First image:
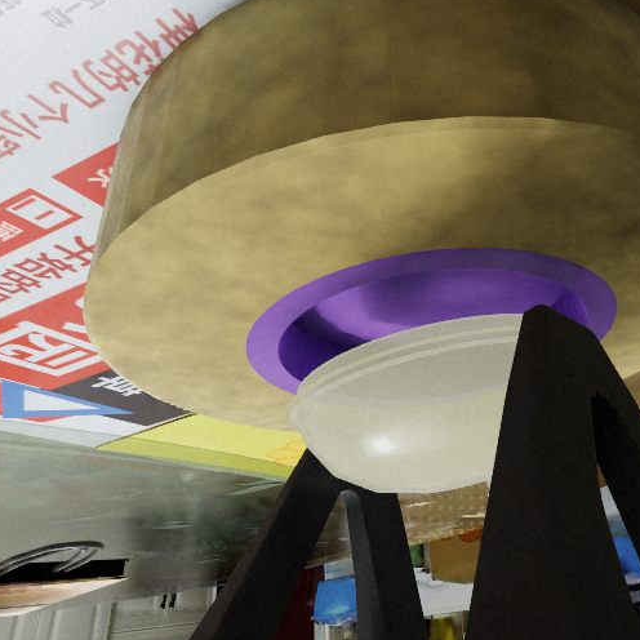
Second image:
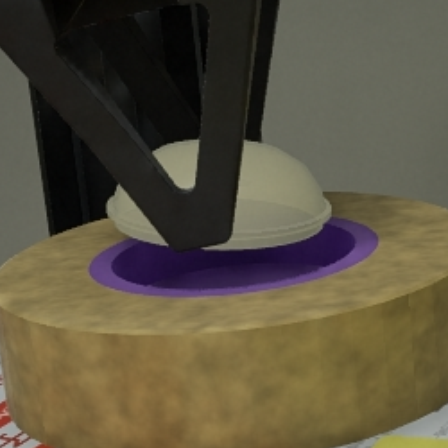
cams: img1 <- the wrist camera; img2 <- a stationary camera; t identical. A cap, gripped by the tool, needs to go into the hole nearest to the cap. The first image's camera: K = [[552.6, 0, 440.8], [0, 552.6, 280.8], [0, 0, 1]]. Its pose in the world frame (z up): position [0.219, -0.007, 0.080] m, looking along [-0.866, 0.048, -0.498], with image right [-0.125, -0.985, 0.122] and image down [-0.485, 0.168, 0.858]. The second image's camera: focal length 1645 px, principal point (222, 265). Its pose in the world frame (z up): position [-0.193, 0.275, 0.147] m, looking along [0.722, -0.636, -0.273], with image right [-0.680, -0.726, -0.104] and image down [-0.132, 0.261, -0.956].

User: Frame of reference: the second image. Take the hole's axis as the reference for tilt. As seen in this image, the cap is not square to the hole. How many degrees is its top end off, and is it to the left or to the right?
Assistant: 6.6 degrees, to the right
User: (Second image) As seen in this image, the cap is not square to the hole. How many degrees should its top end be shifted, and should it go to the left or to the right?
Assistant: 6.6 degrees, to the left
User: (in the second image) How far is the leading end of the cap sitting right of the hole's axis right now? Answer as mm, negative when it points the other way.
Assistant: -2.8
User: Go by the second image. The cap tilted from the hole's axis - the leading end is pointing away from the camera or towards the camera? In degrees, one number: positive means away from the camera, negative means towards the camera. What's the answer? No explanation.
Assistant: 0.3
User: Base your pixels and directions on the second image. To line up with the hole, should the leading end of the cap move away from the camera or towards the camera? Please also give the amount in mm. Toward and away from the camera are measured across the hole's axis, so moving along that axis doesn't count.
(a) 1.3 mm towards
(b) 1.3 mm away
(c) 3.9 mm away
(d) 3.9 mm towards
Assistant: d
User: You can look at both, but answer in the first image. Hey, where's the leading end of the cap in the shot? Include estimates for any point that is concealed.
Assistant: (439, 373)
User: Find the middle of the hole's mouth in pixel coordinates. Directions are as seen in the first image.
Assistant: (435, 348)
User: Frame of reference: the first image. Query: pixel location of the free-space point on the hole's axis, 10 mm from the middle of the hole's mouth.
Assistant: (441, 394)
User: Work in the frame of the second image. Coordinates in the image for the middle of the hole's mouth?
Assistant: (233, 251)
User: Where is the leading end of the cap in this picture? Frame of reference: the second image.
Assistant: (218, 221)
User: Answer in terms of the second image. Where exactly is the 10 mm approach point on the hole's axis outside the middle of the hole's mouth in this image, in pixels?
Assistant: (229, 214)
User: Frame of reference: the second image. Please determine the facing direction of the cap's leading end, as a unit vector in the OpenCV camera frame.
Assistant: [-0.01, 0.96, 0.28]
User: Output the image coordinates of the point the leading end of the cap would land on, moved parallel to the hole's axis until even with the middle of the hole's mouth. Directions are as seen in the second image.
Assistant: (221, 249)
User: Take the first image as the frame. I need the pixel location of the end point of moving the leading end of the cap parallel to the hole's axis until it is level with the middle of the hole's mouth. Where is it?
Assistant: (434, 339)
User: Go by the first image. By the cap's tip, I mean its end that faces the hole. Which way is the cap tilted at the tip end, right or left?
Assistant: Left
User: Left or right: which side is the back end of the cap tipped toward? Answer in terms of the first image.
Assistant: Right
